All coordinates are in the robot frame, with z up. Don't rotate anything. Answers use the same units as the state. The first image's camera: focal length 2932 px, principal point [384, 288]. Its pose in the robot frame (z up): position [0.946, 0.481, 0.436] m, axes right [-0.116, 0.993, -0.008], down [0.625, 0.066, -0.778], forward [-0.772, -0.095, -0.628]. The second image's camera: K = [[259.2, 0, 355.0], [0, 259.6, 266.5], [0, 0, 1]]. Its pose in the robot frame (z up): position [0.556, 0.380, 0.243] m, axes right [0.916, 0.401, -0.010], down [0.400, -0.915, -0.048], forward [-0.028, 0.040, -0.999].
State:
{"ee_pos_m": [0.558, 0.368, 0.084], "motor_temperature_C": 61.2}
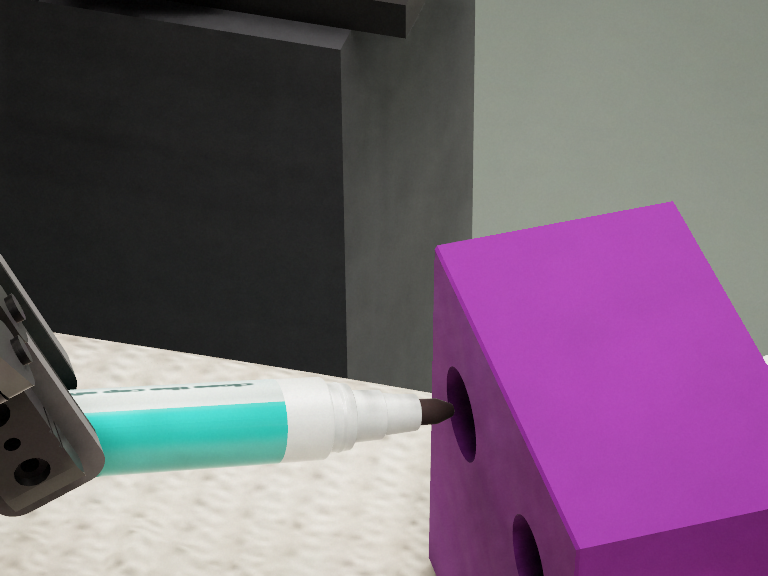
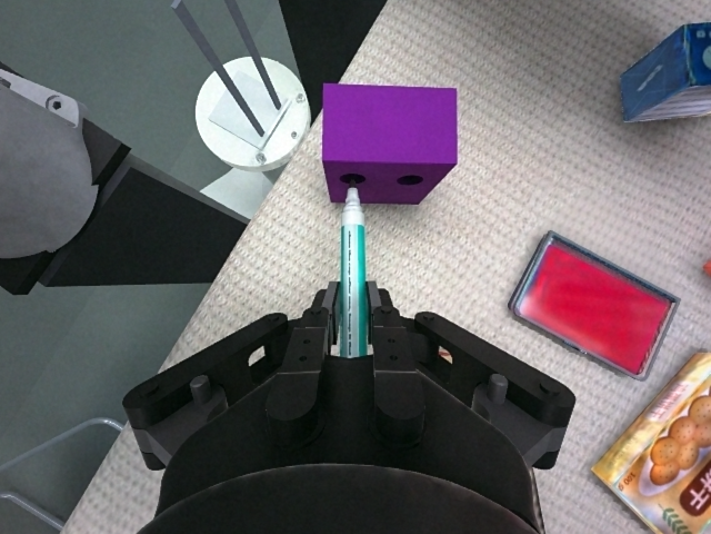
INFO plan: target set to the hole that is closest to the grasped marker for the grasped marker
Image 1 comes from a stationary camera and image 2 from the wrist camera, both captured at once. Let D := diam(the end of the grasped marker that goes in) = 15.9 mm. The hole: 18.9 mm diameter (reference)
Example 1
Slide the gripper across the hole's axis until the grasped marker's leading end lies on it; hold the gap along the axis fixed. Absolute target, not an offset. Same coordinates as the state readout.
[0.558, 0.368, 0.082]
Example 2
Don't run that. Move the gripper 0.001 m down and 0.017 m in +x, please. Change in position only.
[0.017, 0.000, -0.001]
